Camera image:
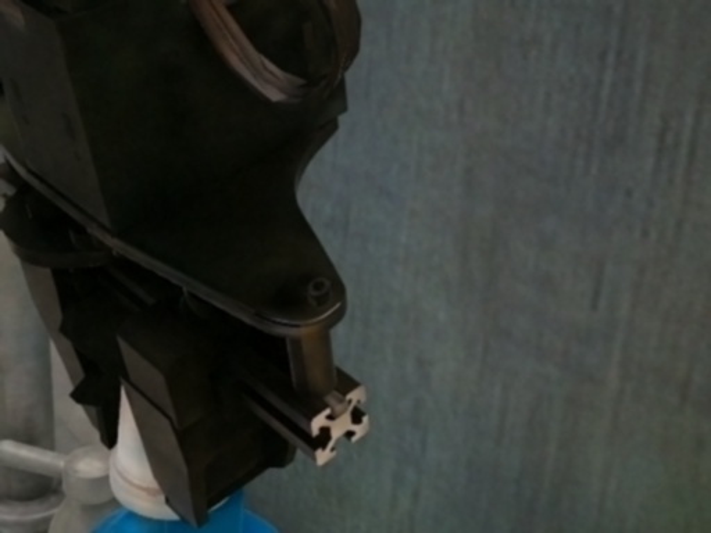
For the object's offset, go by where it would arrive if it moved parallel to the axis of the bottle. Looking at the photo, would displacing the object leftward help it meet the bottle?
No
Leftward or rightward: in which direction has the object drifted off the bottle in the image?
Leftward
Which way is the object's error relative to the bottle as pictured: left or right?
Left
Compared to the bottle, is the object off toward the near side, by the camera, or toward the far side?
Toward the far side, 1.0 mm.
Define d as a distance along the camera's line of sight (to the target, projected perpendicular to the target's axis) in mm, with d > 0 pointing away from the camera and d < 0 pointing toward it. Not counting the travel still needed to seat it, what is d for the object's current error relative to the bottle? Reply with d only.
1.0
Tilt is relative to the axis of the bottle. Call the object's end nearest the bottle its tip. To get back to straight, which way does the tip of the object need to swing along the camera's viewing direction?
Toward the camera
